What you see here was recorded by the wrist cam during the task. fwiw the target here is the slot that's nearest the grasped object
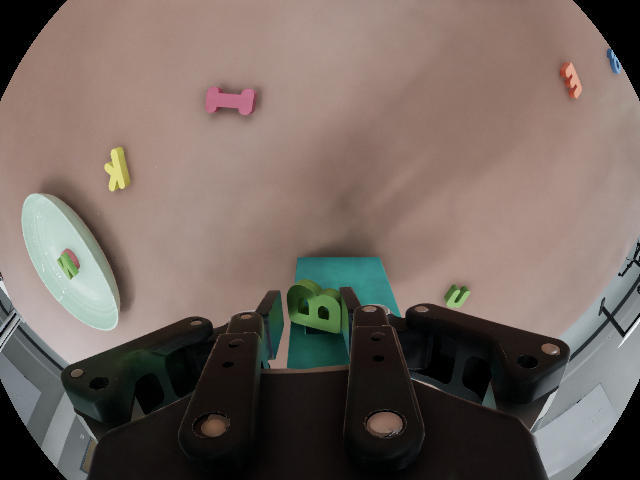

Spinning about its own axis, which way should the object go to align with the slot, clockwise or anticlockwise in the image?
It should go anticlockwise.
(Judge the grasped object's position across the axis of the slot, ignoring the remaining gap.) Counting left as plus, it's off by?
9 mm
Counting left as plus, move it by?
-9 mm
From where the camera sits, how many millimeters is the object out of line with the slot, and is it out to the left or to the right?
9 mm, to the left
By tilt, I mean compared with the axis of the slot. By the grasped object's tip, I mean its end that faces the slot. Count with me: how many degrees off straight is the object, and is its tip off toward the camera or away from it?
15 degrees, toward the camera.
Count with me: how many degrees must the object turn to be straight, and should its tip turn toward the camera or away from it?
15 degrees, away from the camera.
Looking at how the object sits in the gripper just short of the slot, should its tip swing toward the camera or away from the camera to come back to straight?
Its tip should swing 15° away from the camera.
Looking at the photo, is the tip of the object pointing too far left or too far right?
It's pointing too far right.
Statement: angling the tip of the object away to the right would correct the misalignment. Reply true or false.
false
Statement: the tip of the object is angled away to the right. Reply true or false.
true
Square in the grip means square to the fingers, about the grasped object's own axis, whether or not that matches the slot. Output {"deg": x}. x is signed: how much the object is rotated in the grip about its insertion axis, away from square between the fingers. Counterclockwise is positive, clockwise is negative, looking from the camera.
{"deg": -27}
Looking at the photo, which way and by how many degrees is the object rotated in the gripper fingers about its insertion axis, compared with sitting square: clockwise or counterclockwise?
clockwise, 27°
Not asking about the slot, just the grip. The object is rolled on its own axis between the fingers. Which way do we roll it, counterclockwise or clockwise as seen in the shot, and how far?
Counterclockwise, 27°
